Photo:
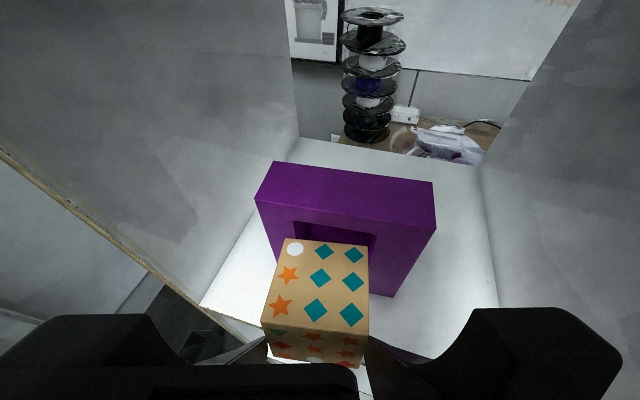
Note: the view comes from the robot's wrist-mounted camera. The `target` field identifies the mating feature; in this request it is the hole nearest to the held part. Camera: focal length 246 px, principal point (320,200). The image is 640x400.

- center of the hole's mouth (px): (333,248)
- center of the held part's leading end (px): (325,264)
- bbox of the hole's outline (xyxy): [292, 219, 377, 271]
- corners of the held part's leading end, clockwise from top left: (285,236), (368,244), (359,288), (291,280)
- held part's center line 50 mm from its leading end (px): (316,334)
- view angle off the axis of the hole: 62°
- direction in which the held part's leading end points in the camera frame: [0.13, -0.65, 0.75]
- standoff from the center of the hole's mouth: 15 mm
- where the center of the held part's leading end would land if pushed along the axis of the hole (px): (329,247)

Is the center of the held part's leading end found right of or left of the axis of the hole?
left

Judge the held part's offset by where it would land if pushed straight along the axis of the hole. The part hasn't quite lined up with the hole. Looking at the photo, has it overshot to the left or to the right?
It has overshot to the left.

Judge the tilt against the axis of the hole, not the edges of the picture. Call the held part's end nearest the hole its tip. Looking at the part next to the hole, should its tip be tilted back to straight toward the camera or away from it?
Its tip should be tilted back toward the camera.

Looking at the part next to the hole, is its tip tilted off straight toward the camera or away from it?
Its tip is tilted off away from the camera.

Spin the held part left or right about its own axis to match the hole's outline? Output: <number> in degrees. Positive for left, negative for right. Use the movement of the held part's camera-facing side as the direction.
0

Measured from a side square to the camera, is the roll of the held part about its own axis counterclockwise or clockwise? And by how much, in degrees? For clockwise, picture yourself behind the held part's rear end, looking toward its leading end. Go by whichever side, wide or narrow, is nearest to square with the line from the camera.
counterclockwise, 4°

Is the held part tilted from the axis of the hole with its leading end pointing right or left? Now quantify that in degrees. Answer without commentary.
left, 4°
